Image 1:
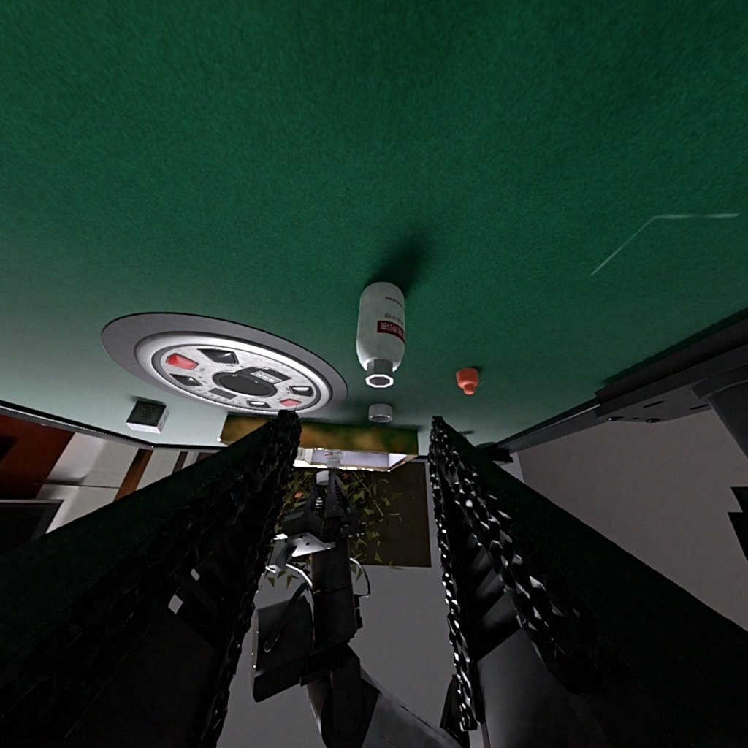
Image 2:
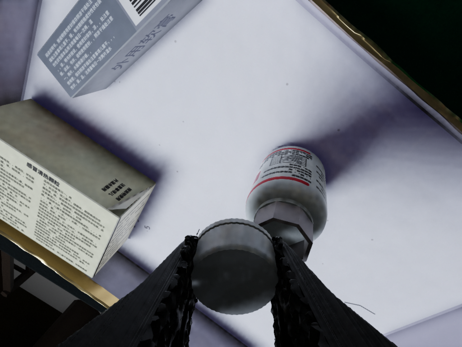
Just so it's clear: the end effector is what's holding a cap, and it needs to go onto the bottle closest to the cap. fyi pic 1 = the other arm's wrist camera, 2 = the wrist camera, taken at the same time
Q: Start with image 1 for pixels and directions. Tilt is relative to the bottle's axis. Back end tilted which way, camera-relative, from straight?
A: Toward the camera.

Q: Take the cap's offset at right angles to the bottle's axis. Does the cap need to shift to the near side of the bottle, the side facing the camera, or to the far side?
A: near

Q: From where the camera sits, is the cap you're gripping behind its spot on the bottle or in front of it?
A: Behind

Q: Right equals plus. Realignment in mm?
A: 12.3 mm

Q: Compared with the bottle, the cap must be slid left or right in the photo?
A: Right

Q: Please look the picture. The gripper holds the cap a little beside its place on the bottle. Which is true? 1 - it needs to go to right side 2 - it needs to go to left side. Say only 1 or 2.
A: 1

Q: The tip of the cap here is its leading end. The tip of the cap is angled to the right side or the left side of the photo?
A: It is angled to the left side.

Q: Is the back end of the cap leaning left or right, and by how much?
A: Right, 8°

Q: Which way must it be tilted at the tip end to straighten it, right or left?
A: right
